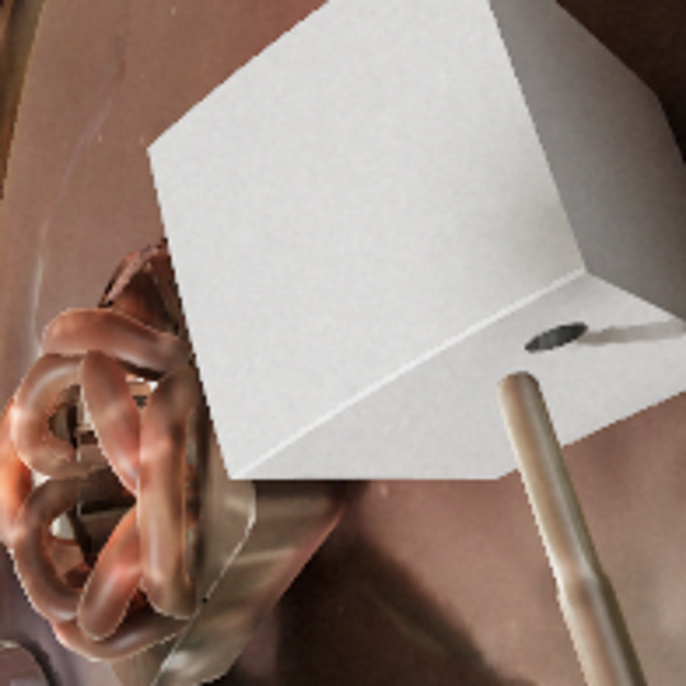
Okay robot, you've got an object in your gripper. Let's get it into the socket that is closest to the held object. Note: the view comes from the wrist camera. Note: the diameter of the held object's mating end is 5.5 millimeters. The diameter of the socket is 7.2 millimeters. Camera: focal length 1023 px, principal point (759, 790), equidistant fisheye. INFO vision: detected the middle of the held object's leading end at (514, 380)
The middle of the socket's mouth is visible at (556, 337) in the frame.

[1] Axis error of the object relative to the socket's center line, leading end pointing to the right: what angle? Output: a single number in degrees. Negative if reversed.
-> 0.5
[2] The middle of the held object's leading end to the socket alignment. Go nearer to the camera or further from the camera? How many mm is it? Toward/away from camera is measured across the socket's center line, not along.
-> 3.6 mm further
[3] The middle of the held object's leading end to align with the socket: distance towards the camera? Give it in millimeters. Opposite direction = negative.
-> -3.6
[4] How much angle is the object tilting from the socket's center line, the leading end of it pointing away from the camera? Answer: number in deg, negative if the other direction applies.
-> 10.3
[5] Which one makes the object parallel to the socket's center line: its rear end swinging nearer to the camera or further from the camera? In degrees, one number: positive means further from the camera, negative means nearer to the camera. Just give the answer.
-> 10.3
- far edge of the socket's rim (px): (558, 347)
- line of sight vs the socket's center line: 71.4°
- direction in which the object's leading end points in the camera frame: [-0.34, -0.94, 0.02]
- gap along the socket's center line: 4.3 mm
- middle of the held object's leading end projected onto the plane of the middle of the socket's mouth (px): (502, 346)
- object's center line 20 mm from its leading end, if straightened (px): (574, 551)
